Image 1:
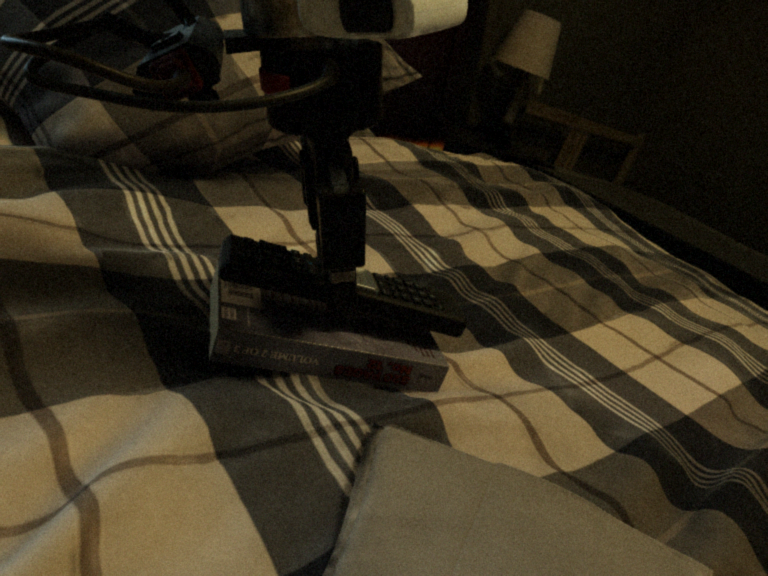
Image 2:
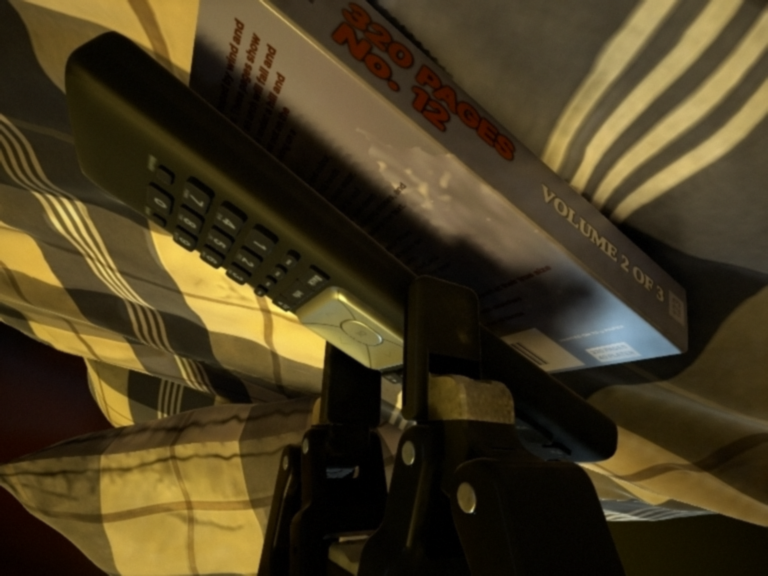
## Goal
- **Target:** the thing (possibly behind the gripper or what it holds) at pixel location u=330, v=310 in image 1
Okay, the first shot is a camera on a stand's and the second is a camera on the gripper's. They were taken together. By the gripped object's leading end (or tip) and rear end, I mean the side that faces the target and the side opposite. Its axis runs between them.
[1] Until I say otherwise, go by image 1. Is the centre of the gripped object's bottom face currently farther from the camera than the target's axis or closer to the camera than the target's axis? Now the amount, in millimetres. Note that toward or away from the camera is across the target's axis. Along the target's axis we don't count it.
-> closer, 4.8 mm
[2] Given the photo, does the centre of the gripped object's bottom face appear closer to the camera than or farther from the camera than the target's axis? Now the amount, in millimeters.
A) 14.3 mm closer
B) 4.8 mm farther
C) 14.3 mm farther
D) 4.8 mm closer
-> D
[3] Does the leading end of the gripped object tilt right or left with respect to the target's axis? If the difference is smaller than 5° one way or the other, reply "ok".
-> ok
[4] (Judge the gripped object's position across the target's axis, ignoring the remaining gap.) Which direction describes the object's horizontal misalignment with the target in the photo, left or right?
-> Right
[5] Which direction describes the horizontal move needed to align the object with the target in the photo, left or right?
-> Left
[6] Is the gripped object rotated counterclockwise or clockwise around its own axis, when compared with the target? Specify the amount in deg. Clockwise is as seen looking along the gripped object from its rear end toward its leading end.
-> clockwise, 2°
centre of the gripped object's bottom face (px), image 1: (342, 299)
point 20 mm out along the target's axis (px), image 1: (338, 288)
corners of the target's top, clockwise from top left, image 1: (217, 257), (411, 298), (450, 367), (217, 327)
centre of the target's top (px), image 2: (398, 264)
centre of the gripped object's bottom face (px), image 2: (384, 284)
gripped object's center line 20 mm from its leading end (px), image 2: (360, 333)
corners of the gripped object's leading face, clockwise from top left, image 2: (125, 33), (606, 412), (520, 415), (126, 135)
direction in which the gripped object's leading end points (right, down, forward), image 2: [0.38, -0.77, 0.52]
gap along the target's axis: 14.7 mm
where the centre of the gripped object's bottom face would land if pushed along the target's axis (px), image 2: (399, 252)
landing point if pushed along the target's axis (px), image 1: (336, 315)
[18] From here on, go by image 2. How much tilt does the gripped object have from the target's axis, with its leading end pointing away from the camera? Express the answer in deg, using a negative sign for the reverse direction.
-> +1
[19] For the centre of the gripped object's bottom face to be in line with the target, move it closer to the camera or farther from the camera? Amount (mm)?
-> farther, 7.3 mm
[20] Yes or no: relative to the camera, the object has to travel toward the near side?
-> No
